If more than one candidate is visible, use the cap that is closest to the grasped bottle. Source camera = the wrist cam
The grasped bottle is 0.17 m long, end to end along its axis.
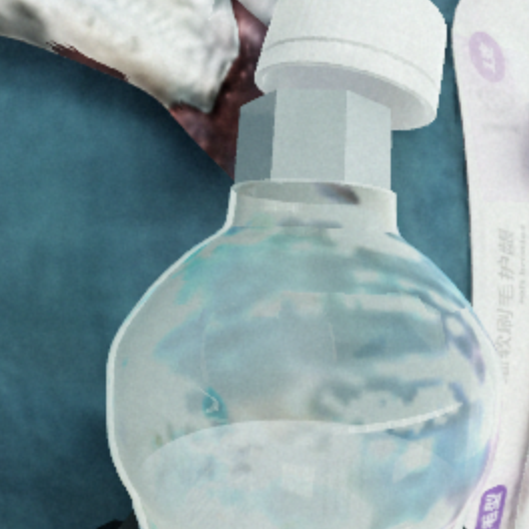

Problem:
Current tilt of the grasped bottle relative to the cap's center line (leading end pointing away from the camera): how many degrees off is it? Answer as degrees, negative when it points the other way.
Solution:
4
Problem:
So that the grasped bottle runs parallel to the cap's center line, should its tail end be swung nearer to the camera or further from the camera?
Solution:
further
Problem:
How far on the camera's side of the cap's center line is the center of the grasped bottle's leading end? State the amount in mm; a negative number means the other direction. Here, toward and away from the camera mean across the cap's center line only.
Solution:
-0.2
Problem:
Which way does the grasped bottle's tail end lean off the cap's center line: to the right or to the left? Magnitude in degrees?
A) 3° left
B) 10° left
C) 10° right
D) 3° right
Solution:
C
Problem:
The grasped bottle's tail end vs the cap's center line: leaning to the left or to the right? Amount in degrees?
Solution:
right, 10°
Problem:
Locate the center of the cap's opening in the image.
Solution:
(344, 100)
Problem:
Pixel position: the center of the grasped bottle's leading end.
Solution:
(316, 116)
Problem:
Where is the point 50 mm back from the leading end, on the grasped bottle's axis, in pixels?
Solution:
(303, 422)
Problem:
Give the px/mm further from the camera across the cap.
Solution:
1.9
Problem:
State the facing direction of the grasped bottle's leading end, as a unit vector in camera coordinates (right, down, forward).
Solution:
[0.04, -1.00, 0.08]
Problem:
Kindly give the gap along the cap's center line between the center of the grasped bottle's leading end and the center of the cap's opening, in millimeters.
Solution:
3.6 mm
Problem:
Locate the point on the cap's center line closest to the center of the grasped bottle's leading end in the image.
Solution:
(339, 121)
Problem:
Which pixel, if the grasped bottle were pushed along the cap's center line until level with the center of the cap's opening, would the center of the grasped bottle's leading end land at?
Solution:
(321, 96)
